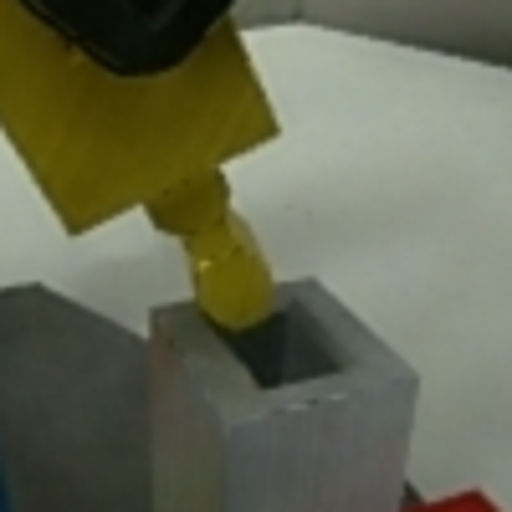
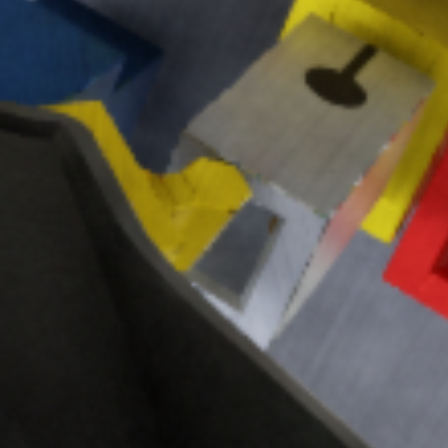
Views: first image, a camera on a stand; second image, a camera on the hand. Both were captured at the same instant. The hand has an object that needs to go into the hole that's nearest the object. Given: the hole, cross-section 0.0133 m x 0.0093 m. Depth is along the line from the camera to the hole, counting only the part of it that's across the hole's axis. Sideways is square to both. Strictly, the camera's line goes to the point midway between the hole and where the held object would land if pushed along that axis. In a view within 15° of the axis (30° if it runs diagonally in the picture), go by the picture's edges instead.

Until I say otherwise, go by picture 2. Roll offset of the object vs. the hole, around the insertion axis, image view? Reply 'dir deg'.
cw 13

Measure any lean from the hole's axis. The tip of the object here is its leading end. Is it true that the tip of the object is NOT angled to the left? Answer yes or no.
yes

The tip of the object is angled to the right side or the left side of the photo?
It is angled to the right side.

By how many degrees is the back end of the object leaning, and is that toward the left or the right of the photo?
26°, toward the left.

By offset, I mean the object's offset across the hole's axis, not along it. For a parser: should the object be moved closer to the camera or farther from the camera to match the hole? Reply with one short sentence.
It should be moved farther from the camera.
